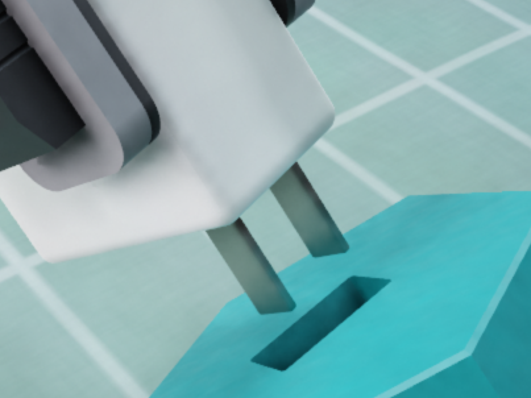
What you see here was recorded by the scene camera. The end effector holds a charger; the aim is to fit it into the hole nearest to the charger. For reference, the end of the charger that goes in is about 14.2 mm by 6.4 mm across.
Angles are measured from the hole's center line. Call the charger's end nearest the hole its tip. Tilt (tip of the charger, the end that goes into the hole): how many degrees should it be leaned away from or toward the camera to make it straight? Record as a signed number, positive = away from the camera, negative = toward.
-3°
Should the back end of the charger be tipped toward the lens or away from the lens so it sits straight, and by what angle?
Away from the lens, 3°
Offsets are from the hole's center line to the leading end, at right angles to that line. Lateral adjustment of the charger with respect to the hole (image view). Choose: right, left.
Left
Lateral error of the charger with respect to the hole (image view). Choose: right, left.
Right
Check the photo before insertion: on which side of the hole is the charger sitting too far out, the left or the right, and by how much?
The right, 1.5 mm
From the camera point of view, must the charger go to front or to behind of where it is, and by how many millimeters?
To front, 1.1 mm
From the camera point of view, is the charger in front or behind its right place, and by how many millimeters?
Behind, 1.1 mm
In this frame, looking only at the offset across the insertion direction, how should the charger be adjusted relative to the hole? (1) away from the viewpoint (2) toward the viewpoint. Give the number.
2
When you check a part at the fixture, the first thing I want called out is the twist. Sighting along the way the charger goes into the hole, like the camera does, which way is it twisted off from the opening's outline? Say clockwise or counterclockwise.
counterclockwise
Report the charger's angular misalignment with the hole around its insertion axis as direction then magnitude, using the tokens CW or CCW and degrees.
CCW 19
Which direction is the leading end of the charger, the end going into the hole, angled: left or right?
left
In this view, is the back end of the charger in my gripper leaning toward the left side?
No
